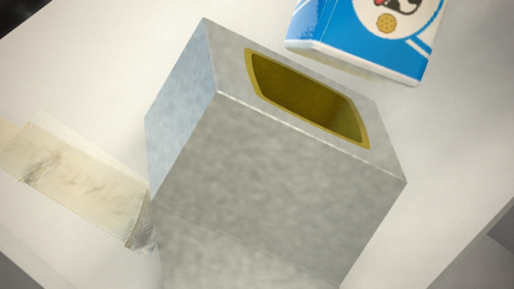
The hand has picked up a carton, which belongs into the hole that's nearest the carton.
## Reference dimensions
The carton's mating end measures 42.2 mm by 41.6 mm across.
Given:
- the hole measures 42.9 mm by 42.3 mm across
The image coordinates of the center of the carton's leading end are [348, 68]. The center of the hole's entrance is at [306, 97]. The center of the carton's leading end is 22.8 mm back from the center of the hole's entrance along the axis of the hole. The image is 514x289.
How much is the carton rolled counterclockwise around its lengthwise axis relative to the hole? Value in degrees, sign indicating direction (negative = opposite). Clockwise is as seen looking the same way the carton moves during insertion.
-1.5
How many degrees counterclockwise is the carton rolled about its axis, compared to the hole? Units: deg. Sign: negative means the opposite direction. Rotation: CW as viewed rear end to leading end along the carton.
-1.5
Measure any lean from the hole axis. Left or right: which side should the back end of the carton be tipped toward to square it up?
Right
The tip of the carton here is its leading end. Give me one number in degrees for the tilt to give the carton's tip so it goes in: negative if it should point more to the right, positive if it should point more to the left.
+12.4°
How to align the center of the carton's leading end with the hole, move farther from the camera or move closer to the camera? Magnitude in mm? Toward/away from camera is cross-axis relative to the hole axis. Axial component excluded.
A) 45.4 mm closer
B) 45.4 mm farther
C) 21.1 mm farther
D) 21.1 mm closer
C
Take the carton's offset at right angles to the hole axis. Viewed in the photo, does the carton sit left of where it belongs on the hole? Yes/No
No
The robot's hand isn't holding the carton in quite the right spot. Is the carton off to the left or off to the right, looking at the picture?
It's off to the right.
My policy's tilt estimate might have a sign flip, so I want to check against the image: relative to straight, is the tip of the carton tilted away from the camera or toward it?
The tip is tilted toward the camera.
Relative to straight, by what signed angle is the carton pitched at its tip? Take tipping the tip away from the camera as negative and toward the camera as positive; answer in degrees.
+20.1°
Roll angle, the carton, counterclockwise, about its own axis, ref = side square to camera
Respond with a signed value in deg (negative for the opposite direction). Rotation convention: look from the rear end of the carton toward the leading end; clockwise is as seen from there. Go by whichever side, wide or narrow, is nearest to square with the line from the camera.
17.0
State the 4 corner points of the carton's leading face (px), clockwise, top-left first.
[280, 48], [311, 49], [419, 90], [382, 86]
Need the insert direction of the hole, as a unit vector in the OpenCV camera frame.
[-0.49, 0.80, 0.34]
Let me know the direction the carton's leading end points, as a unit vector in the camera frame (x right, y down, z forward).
[-0.33, 0.94, -0.01]
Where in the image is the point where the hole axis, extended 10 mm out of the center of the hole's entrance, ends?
[320, 74]
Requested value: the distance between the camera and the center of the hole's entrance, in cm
55.9 cm
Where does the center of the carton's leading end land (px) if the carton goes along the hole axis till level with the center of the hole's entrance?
[313, 123]
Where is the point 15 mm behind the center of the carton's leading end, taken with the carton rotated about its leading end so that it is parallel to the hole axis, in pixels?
[371, 31]
